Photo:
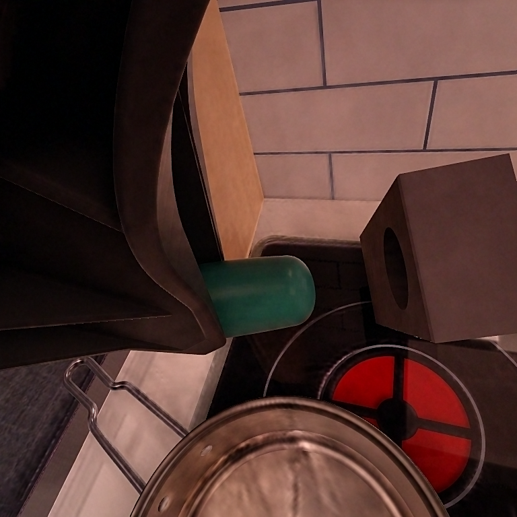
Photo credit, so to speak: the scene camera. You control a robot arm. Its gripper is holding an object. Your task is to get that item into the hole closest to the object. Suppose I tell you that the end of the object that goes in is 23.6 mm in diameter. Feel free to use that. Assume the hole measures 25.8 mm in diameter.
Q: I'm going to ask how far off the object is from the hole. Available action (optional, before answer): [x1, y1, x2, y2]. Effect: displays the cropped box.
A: [190, 170, 460, 440]
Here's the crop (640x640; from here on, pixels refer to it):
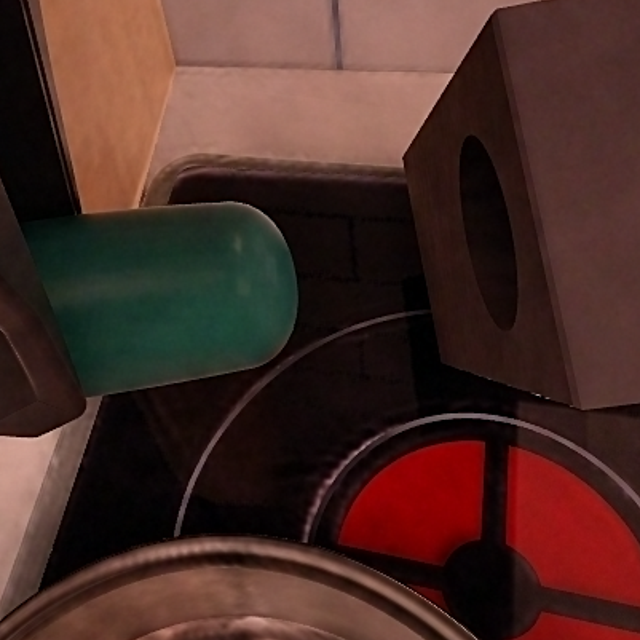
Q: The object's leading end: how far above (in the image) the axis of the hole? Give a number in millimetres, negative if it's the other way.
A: -1.9
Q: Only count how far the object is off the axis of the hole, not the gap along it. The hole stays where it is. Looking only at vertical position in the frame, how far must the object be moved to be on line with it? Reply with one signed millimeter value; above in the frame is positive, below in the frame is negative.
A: +1.9 mm
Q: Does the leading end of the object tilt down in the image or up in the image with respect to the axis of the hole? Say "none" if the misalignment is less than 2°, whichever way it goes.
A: none
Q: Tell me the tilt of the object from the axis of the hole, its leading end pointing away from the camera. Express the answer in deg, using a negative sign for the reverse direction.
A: -3
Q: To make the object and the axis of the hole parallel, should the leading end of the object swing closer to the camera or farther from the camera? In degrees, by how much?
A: Farther, 3°
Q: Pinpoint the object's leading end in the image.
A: (295, 276)
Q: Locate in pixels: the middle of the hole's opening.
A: (485, 232)
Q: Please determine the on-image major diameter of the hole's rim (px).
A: 200 px
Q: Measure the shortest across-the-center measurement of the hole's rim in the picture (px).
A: 46 px
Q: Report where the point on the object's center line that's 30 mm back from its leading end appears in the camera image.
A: (83, 306)
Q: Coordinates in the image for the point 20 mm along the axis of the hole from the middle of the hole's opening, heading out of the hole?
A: (331, 256)
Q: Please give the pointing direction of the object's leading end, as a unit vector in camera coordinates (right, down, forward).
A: [0.97, -0.16, -0.20]
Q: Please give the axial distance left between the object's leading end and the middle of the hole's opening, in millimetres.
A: 25.0 mm
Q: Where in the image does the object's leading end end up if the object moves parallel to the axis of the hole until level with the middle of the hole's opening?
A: (488, 247)
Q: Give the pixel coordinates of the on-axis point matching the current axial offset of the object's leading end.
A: (293, 262)
